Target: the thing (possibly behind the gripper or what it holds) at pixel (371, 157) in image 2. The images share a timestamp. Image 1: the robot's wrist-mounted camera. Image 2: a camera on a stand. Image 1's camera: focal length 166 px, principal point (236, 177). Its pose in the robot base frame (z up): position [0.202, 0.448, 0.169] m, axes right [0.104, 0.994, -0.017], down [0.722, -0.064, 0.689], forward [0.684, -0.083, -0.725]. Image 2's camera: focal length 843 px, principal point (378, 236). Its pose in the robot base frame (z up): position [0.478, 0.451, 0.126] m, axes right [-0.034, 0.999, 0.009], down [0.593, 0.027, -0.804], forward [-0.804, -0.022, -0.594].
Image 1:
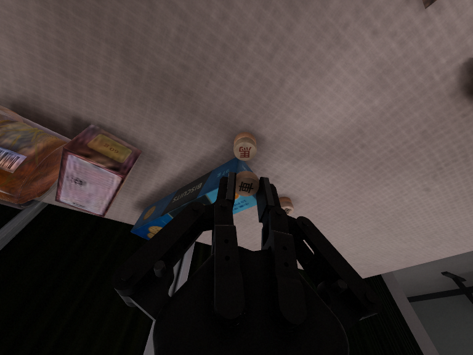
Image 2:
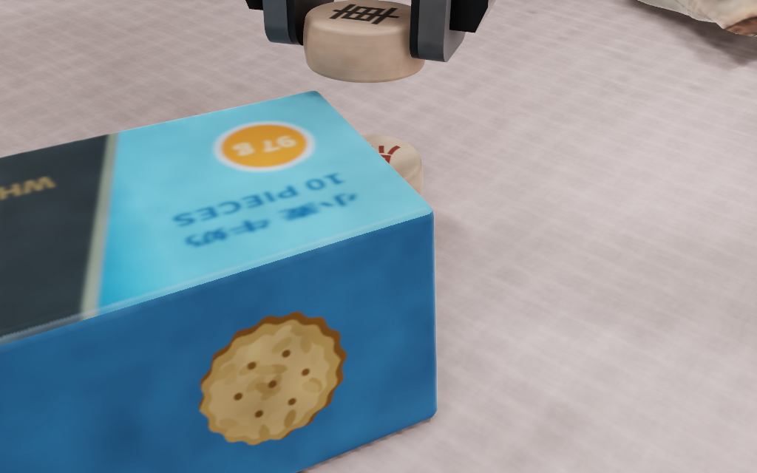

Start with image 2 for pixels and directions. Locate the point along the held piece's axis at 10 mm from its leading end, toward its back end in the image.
(365, 16)
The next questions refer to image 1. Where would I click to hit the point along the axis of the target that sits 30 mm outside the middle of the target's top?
(245, 170)
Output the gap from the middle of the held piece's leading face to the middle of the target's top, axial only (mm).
30.1 mm
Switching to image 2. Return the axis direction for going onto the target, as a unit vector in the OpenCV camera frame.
[-0.01, 0.80, 0.59]
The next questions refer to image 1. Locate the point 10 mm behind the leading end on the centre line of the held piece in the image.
(246, 187)
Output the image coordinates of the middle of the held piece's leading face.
(246, 180)
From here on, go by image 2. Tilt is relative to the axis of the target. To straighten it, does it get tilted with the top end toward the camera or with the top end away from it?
Top toward
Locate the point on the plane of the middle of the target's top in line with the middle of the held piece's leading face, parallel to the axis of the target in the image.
(365, 187)
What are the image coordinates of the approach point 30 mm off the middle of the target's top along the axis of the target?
(371, 40)
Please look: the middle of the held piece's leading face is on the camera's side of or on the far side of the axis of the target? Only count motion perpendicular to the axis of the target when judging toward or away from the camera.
camera's side
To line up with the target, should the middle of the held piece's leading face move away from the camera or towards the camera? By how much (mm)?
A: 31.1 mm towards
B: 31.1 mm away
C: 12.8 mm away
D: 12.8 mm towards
C
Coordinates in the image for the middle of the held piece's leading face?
(365, 64)
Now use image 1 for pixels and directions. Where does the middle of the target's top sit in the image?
(245, 152)
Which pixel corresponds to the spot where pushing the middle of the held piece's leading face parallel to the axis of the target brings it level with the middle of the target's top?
(245, 161)
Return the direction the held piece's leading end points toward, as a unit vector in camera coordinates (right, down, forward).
[0.03, -0.60, 0.80]
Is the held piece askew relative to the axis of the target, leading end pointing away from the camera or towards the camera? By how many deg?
away, 7 deg
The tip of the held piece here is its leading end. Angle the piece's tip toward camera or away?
toward
